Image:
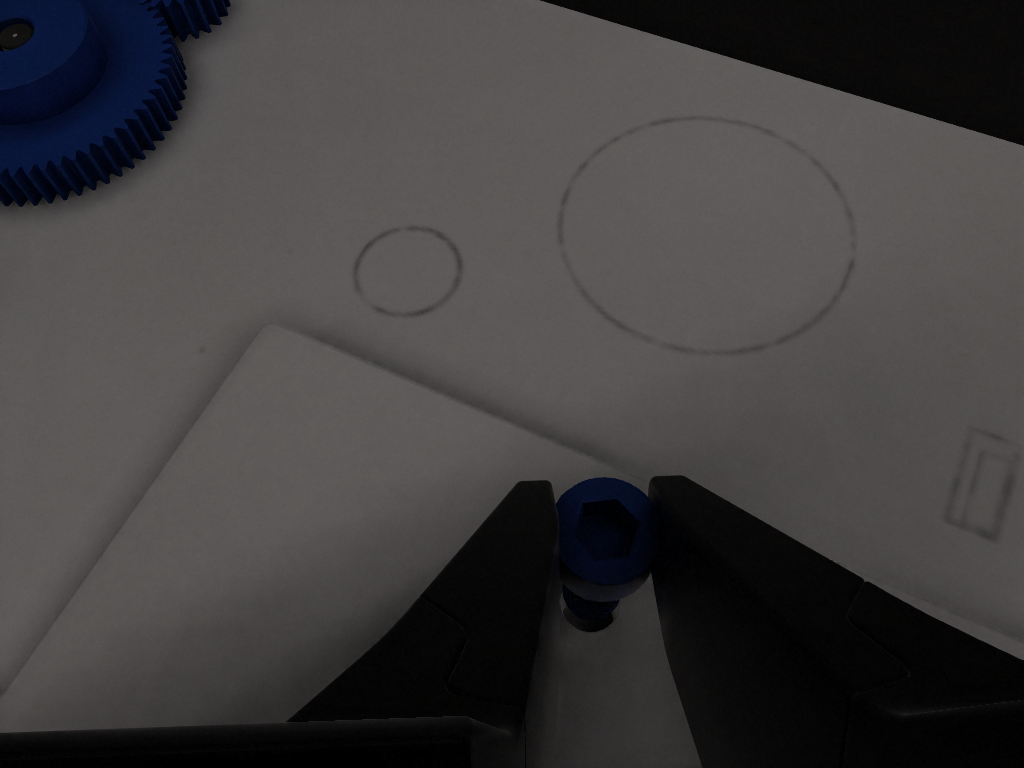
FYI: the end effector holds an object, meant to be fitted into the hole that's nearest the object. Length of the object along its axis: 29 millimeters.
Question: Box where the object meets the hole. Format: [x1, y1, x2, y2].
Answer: [500, 500, 690, 690]
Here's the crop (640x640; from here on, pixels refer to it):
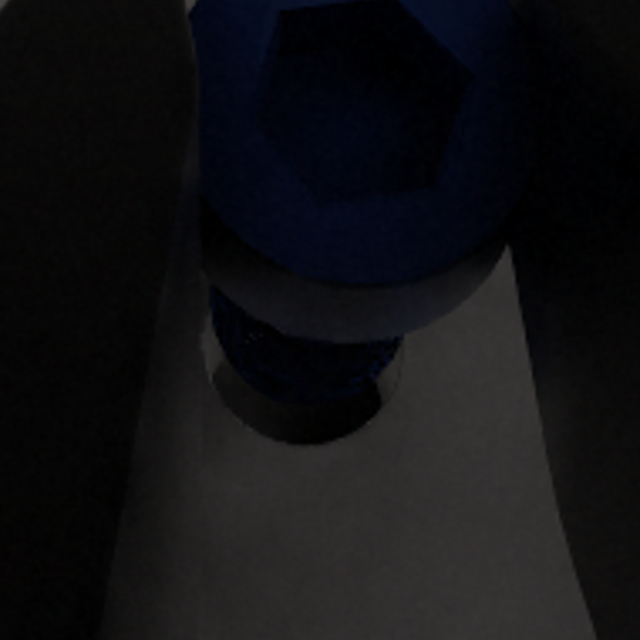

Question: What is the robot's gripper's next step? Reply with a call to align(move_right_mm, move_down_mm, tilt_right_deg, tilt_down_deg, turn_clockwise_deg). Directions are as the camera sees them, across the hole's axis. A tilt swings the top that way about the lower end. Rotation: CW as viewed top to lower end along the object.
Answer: align(0.3, -1.5, -2, -1, 0)

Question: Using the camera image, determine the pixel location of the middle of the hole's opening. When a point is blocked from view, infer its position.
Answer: (302, 344)

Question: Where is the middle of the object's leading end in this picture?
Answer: (306, 306)

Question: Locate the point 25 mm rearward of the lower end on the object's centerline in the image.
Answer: (350, 127)

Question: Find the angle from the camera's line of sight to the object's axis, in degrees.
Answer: 15 degrees

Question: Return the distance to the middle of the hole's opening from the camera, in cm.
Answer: 14.5 cm

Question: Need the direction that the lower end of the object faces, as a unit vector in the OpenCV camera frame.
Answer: [0.02, 0.46, 0.89]

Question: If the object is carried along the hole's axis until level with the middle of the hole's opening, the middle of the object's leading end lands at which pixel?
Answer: (297, 378)

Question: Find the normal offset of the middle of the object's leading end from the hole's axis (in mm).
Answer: 1.6 mm
